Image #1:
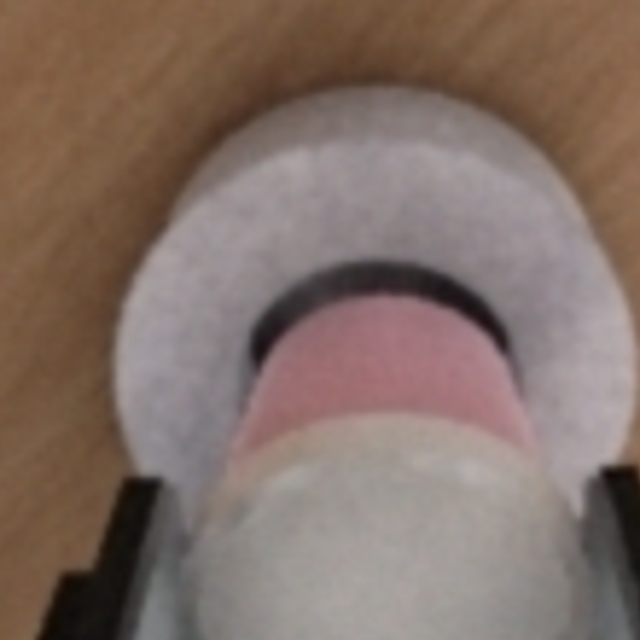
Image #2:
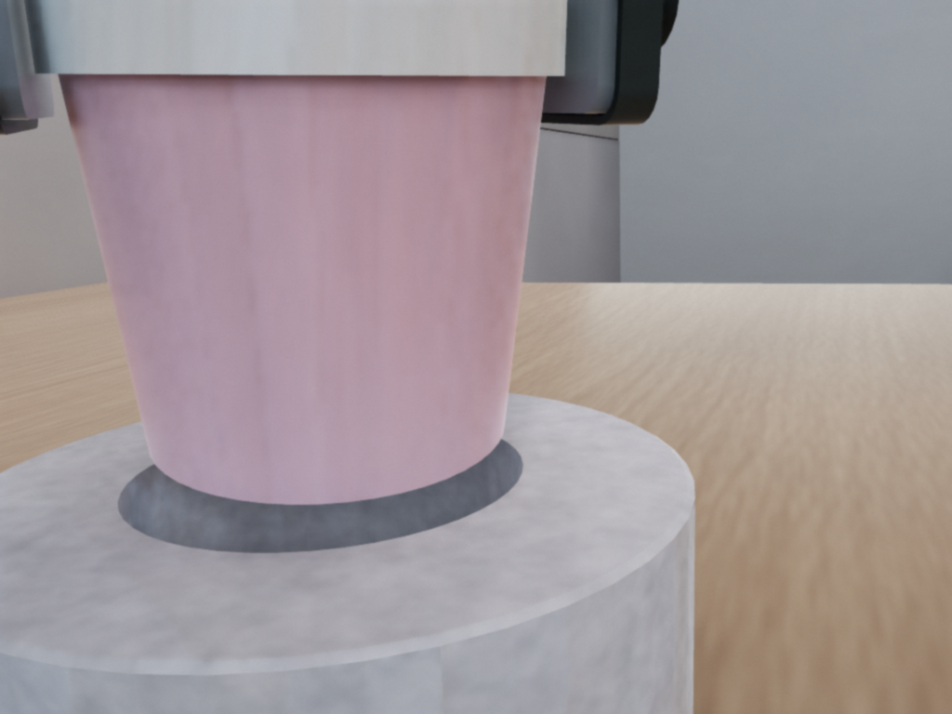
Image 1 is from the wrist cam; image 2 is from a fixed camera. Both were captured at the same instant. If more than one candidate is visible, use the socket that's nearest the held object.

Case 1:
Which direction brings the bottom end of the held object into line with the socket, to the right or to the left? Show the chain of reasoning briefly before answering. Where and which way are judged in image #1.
Leading end at [385, 408], socket at [379, 393]
Gap along the axis ≈ 6.2 mm
Pushed straight in, it lands at [385, 392]
Its miss has a component of 5.7 px to the right
Scale that way ≈ 5.71 px/mm
Offset = 5.7 / 5.71 = 1.0 mm
=> Left
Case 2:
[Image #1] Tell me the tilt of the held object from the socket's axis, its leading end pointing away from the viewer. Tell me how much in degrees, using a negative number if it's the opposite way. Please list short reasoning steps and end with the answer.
If it were straight, the held object would be seen about 27° from end-on
It's seen about 34° from end-on
Its tail end leans 34 - 27 = 7° away from the viewer, so its leading end points toward the viewer
=> -7
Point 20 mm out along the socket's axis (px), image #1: [379, 448]
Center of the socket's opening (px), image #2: [327, 470]
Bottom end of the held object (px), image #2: [331, 422]
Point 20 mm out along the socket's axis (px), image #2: [315, 316]
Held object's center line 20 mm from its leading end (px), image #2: [323, 267]
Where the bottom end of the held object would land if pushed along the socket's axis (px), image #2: [335, 468]
